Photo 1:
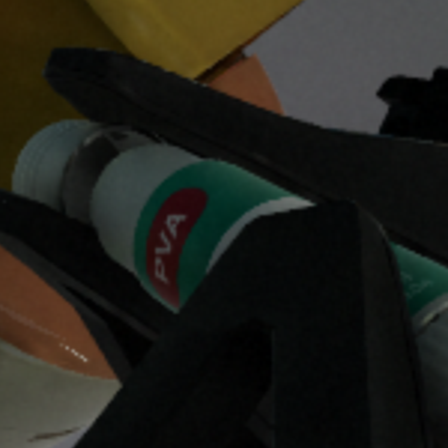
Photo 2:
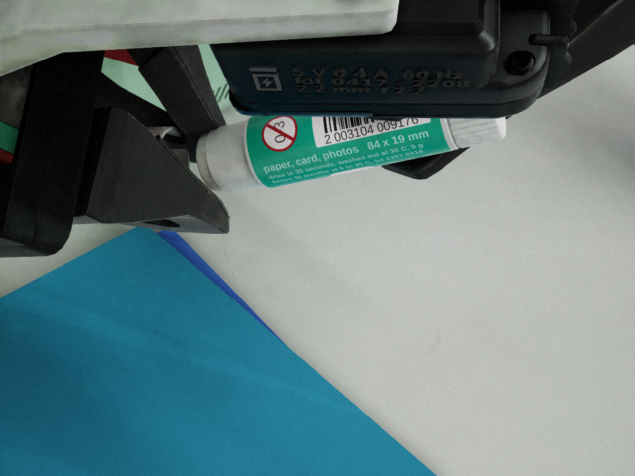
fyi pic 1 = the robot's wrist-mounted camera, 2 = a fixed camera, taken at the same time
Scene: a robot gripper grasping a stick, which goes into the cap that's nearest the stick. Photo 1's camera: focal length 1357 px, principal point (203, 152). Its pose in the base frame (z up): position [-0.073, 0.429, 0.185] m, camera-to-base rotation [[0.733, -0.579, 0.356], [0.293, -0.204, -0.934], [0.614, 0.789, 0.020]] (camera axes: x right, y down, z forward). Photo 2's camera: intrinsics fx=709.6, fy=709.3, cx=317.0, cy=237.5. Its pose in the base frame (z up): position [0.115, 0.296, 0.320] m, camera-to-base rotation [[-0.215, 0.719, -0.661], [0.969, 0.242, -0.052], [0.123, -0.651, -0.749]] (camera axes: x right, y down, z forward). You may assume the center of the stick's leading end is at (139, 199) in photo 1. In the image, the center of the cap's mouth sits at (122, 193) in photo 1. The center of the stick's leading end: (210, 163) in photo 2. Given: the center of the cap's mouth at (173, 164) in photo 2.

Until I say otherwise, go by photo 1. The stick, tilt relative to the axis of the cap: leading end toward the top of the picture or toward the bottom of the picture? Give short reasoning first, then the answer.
Leading end at (139, 199)
50 mm back along its center line: (366, 332)
If it were straight, that would be at (339, 238)
The difference has a component of 88.4 px toward the bottom of the picture
At about 9.68 px/mm, that's 88.4 / 9.68 = 9.1 mm
Its rear end leans asin(9.1 / 50) = 10° that way, so its leading end points toward the top of the picture
=> up
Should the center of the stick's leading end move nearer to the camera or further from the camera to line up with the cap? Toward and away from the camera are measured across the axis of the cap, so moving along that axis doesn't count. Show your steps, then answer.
Photo 1: leading end at (139, 199), cap at (122, 193)
Photo 2: leading end at (210, 163), cap at (173, 164)
Let g be the gap along the axis, d the offset away from photo 1's camera, and s the offset downward in photo 1
s ≈ 0.4 mm
In photo 1 it looks 2.5 mm out along the axis: 0.4 g + 0.92 d = 2.5
In photo 2 it looks 9.7 mm out along the axis: 0.89 g - 0.45 d + 0.05 s = 9.7
Solving: g = 10.0 mm, d = -1.6 mm
=> further
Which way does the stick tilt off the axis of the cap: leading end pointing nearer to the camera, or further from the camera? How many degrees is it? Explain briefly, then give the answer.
Leading end at (139, 199)
50 mm back along its center line: (366, 332)
If it were straight, that would be at (339, 238)
The difference has a component of 50.7 px further from the camera
At about 8.07 px/mm, that's 50.7 / 8.07 = 6.3 mm
Its rear end leans asin(6.3 / 50) = 7° that way, so its leading end points nearer to the camera
=> nearer, 7°
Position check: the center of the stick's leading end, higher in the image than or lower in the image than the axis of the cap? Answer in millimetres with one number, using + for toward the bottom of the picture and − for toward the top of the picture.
0.4
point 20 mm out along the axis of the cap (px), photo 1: (183, 205)
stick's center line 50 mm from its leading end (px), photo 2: (389, 122)
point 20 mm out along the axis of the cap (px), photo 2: (243, 163)
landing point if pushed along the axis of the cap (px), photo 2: (176, 163)
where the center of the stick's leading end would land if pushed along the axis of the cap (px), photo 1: (111, 193)
